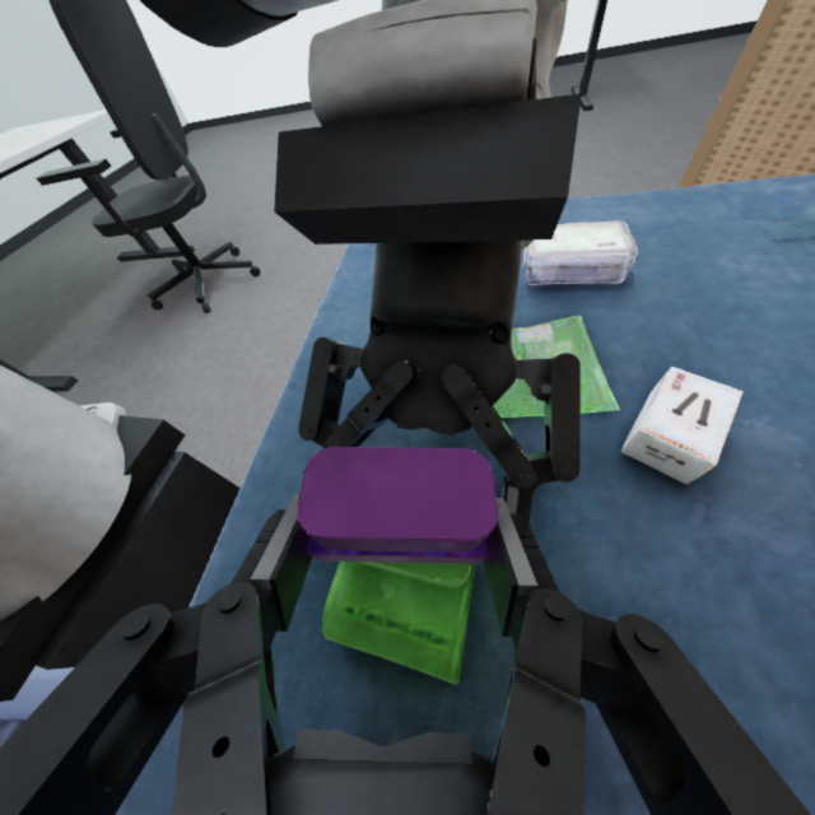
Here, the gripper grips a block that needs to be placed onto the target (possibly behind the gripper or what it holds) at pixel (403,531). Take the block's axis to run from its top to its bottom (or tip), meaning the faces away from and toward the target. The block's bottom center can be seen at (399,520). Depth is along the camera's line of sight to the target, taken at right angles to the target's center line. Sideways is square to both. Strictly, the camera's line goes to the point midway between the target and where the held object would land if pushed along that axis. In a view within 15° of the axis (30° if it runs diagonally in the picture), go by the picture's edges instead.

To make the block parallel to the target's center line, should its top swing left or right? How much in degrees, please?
left, 5°
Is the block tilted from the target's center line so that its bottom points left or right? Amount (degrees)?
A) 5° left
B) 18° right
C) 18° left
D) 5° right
A
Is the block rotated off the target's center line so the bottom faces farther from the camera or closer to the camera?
farther
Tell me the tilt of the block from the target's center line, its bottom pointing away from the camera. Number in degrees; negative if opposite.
7
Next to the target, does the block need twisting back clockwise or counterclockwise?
clockwise
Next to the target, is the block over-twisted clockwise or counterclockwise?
counterclockwise
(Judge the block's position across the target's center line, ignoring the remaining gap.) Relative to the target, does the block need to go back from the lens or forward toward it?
Forward toward the lens, 2.3 mm.
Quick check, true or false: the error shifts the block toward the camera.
False
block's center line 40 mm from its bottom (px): (397,491)
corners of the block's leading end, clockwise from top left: (329,482), (472,485), (479,564), (317,561)
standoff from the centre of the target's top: 7.4 mm
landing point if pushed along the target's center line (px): (402,525)
